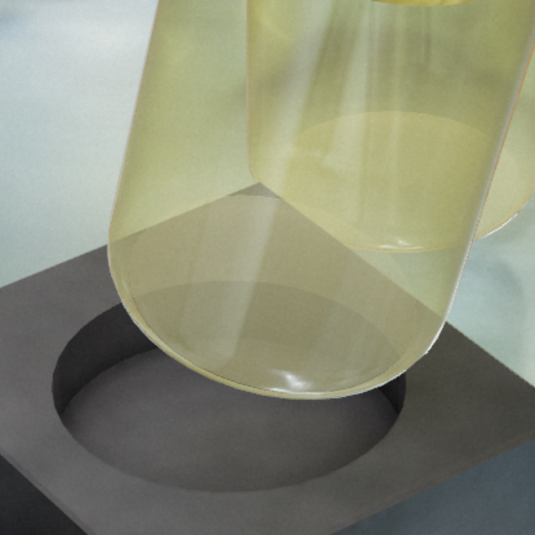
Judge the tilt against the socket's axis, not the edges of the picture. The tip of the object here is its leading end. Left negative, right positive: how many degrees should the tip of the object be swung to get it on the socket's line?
11°

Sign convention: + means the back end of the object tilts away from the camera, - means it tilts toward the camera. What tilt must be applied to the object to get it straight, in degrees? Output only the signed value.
+6

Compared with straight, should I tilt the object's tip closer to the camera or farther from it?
Closer to the camera.

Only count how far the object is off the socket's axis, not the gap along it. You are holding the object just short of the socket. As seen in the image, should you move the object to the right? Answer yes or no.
No

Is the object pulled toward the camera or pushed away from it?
pushed

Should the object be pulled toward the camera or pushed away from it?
pulled

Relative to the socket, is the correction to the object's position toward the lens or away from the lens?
Toward the lens
